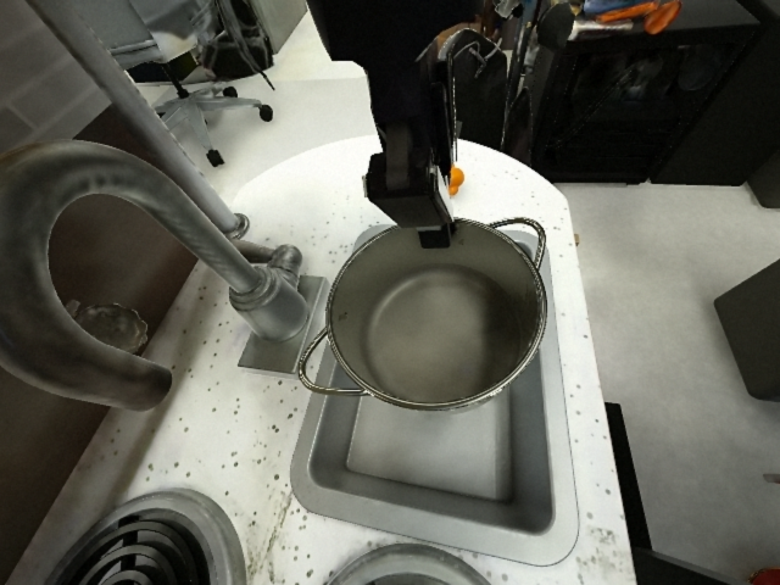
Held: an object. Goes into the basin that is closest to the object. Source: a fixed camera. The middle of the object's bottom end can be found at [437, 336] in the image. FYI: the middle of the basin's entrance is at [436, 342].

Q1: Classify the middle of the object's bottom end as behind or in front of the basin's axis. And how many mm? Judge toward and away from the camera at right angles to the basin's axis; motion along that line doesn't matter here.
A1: In front, 1 mm
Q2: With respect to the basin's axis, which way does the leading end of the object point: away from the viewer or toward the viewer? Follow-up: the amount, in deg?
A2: Toward, 0.7°
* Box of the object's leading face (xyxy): [373, 280, 509, 407]
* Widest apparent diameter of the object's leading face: 137 px
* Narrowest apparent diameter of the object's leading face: 127 px
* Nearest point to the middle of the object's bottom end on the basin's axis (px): [436, 334]
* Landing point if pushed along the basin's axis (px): [437, 344]
